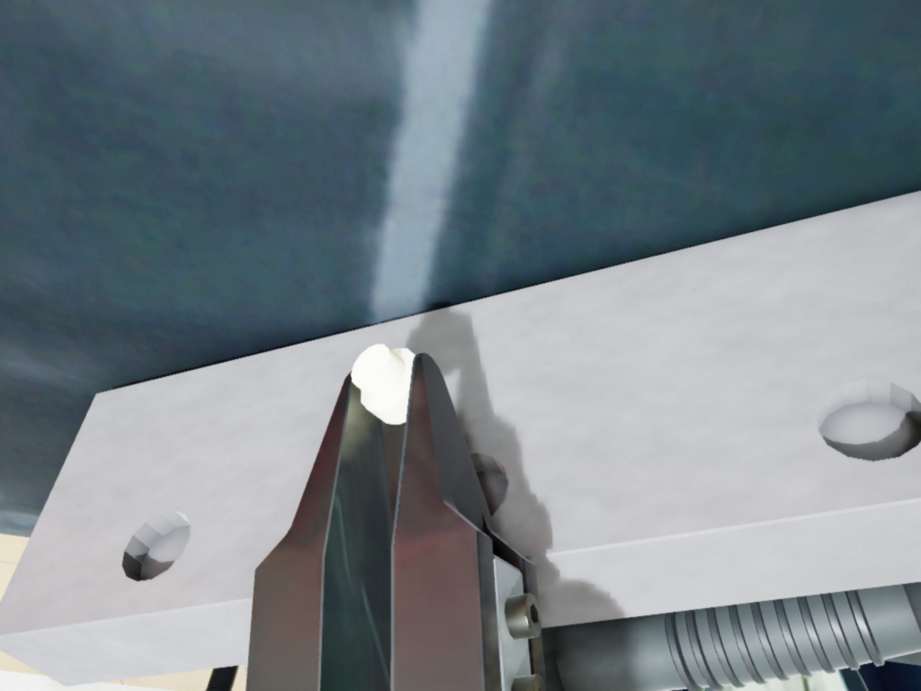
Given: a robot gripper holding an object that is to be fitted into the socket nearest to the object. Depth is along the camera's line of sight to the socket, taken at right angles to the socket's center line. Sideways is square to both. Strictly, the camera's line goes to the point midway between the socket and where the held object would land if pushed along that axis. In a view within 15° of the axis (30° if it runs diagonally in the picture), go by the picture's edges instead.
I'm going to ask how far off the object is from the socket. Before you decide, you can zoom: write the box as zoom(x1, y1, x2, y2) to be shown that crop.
zoom(320, 280, 650, 610)
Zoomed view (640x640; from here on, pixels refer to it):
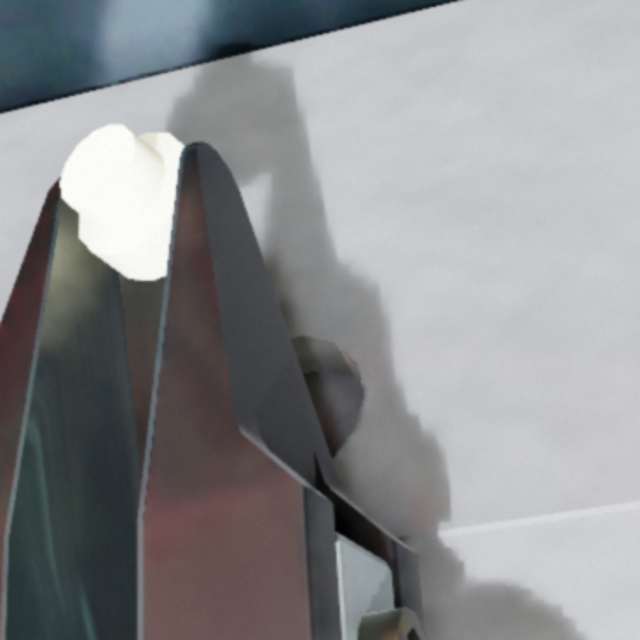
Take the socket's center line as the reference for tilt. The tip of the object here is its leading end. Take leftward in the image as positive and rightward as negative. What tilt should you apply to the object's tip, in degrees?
15°
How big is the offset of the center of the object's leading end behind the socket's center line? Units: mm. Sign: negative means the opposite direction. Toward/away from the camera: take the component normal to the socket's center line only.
5.0
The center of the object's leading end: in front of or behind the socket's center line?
behind
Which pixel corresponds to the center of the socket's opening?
(284, 407)
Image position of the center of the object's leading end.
(170, 223)
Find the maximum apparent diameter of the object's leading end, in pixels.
137
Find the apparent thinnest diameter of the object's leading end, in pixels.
86
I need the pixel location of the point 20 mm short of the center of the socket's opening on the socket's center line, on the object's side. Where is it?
(203, 281)
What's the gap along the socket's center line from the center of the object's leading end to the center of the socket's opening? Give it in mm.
23.0 mm
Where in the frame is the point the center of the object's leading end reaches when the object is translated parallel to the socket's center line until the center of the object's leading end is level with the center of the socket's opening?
(264, 370)
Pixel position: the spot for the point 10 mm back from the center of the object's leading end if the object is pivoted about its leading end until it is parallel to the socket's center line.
(123, 148)
